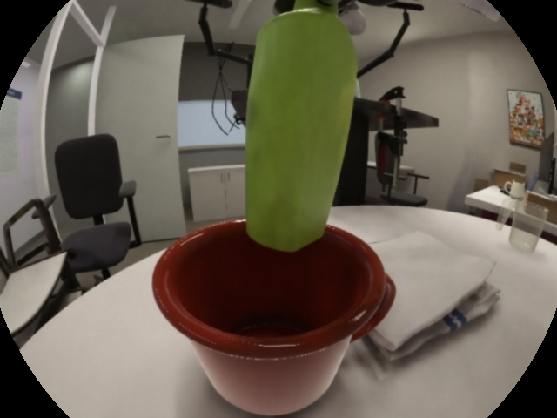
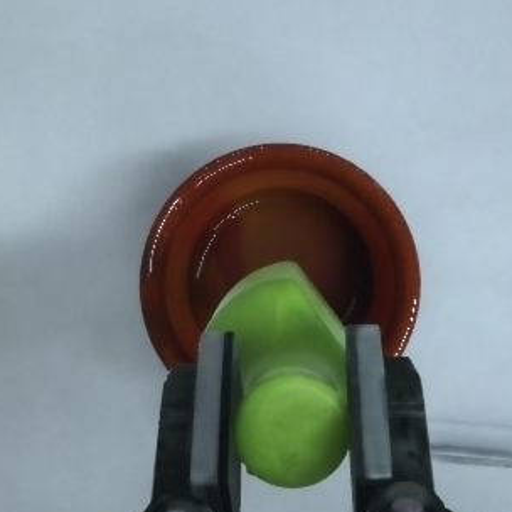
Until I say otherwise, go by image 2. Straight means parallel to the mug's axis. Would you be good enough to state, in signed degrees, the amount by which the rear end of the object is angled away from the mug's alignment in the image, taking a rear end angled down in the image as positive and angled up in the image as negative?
+7.1°
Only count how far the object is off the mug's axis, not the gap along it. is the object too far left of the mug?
no
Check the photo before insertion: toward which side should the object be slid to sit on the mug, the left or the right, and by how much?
The left, 4 mm
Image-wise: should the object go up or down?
Up
